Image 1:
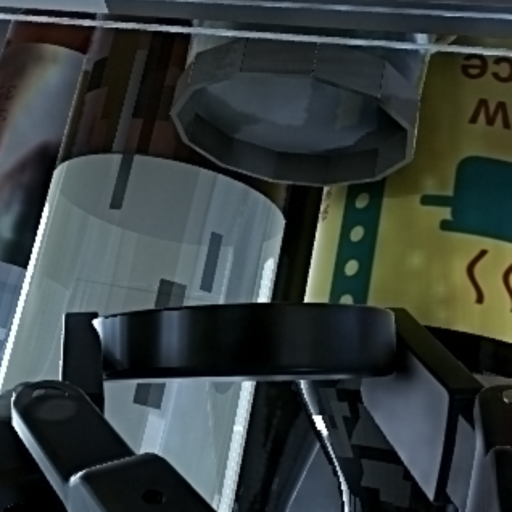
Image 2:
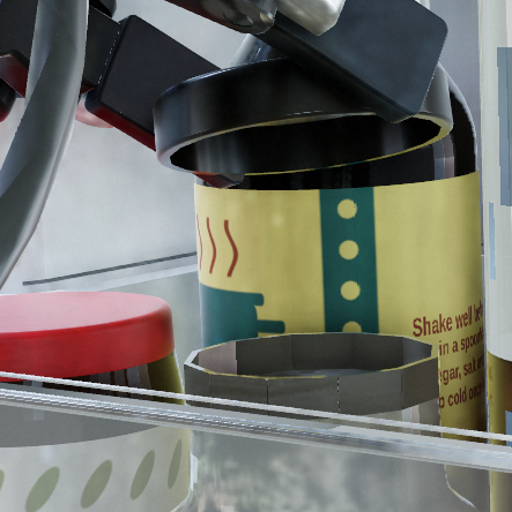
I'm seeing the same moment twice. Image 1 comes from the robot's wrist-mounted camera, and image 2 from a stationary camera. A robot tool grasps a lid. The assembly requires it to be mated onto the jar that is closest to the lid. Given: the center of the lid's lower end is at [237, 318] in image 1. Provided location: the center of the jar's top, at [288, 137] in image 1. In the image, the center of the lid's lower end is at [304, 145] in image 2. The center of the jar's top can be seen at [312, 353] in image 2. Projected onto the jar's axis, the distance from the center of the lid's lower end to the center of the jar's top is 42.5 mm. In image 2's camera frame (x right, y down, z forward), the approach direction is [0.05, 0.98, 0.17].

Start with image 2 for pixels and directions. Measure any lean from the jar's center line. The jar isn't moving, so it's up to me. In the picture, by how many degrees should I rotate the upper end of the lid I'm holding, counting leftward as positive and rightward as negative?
-4°

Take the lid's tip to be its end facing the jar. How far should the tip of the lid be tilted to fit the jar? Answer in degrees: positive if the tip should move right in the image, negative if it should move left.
-4°

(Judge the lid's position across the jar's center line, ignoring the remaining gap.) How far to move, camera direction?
4 mm away from the camera.

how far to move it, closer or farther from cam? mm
farther, 4 mm

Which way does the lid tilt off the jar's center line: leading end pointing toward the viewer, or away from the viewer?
toward

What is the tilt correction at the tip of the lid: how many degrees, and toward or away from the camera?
16° away from the camera
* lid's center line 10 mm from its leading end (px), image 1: [239, 369]
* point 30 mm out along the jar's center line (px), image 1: [261, 266]
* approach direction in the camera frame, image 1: [0.25, -0.93, 0.28]
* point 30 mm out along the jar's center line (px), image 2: [307, 206]
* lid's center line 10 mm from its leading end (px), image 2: [299, 96]
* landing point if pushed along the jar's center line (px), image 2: [312, 356]
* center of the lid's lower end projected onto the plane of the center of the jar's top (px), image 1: [277, 129]
